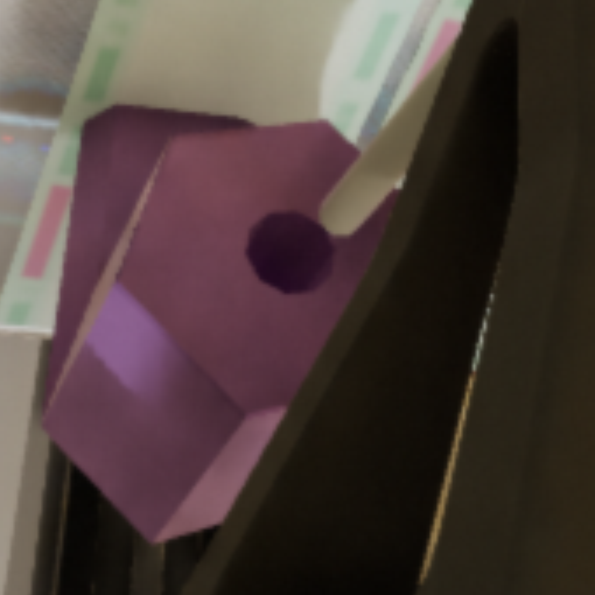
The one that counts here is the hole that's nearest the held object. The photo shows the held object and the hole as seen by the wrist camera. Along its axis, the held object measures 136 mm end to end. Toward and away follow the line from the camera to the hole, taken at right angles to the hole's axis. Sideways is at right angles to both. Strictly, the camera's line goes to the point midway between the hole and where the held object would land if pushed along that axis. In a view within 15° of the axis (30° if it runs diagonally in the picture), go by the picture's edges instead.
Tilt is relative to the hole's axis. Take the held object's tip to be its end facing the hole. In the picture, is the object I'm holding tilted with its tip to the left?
Yes

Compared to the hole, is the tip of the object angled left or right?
Left.

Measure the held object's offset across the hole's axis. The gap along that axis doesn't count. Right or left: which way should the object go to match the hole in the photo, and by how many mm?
Left, 2.4 mm

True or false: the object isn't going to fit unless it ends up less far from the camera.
True

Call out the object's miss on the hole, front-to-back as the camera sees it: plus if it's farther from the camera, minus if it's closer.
+4.1 mm

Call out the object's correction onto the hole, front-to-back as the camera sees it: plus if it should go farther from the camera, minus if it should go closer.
-4.1 mm
